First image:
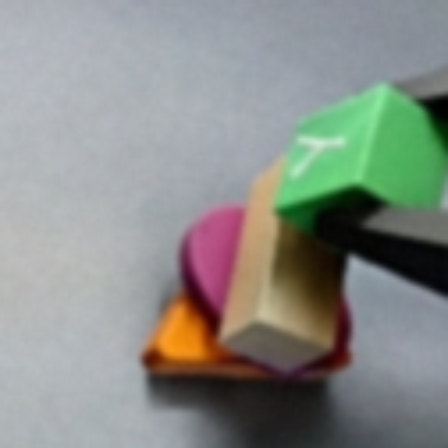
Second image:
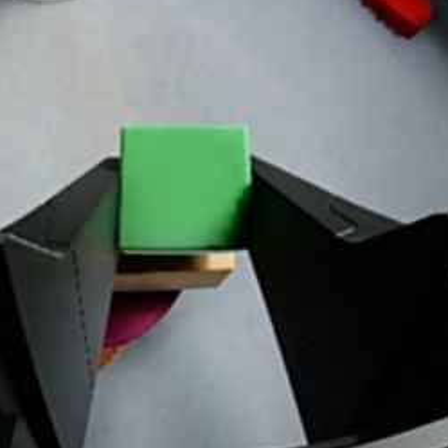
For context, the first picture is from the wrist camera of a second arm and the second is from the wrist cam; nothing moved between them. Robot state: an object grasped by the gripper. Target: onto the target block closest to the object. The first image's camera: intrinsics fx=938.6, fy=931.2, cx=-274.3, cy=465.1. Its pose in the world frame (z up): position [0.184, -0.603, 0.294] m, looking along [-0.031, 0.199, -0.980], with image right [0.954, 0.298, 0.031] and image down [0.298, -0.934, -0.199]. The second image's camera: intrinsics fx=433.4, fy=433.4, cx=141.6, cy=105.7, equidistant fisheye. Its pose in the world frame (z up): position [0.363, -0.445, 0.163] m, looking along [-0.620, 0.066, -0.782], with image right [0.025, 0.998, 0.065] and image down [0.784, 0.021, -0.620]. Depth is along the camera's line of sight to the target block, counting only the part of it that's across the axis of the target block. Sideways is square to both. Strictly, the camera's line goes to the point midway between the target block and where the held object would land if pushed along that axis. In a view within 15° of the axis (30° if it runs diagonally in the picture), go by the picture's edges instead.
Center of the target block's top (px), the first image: (314, 246)
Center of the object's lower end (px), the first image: (320, 189)
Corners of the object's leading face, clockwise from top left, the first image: (297, 119), (369, 164), (342, 256), (268, 213)
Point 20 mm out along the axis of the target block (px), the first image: (362, 214)
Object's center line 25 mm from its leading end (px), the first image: (406, 159)
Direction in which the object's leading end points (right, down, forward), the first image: [-0.28, 0.02, 0.96]
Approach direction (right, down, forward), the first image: [-0.03, 0.20, 0.98]
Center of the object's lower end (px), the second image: (177, 203)
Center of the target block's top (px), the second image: (132, 236)
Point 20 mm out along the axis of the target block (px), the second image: (136, 207)
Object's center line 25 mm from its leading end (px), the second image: (185, 187)
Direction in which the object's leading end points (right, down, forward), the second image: [0.02, 0.36, 0.93]
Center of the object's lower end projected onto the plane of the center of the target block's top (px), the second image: (173, 216)
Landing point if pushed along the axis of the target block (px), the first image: (300, 204)
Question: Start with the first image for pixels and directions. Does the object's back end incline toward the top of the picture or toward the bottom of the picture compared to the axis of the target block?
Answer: Down
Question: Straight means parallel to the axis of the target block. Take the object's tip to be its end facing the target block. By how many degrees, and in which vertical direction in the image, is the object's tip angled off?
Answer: 17° up
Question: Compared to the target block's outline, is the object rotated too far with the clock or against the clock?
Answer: with
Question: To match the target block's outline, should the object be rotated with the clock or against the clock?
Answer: against
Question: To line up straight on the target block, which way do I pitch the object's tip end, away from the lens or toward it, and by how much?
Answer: Away from the lens, 7°
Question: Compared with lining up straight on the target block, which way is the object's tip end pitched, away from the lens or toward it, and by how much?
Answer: Toward the lens, 7°
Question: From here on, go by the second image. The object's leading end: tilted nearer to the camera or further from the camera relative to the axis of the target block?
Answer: Further
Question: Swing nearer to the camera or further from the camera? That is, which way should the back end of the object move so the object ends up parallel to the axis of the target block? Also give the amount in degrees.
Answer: Further, 18 degrees
